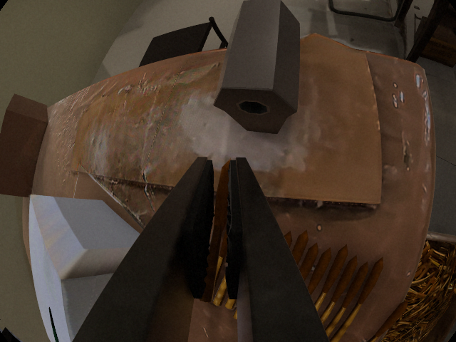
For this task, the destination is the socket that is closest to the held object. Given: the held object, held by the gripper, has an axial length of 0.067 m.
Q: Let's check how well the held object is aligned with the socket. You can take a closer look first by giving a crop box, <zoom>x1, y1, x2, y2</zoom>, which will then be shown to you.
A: <zoom>140, 80, 300, 240</zoom>
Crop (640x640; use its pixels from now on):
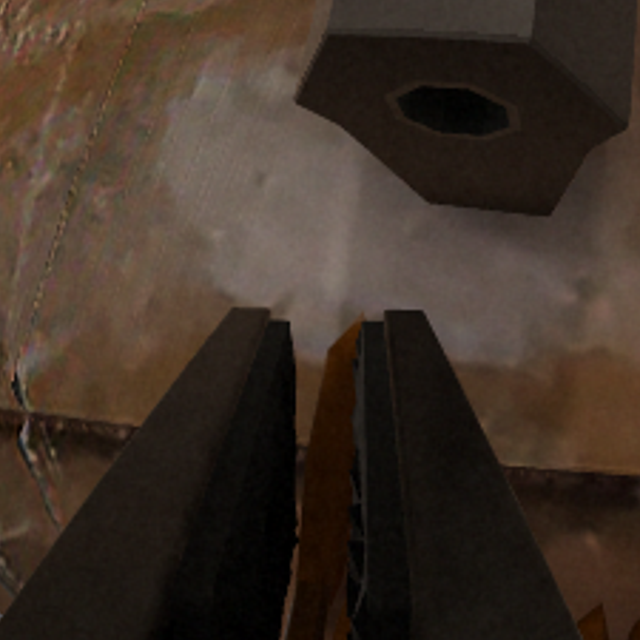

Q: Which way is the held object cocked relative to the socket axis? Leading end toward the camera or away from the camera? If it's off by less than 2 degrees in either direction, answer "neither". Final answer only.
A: away

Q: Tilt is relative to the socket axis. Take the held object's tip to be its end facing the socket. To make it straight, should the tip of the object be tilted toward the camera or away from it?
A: The tip should be tilted 4° toward the camera.

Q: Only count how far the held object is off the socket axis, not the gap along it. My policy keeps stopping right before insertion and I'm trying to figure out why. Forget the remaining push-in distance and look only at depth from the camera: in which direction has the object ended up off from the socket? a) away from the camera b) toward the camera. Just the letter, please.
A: a

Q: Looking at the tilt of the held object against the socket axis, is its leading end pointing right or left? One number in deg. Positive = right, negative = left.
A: 0

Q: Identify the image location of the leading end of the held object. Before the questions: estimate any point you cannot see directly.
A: (362, 311)

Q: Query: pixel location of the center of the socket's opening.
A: (453, 112)

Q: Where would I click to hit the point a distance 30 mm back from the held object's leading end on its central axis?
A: (314, 580)

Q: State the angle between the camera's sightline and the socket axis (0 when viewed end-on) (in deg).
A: 66 degrees

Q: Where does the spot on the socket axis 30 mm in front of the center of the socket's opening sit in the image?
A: (405, 391)

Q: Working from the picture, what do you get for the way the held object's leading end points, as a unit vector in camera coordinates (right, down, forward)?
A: [0.17, -0.97, 0.14]

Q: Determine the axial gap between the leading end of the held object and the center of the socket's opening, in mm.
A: 21.6 mm

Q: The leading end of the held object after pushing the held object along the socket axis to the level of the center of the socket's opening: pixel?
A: (396, 131)
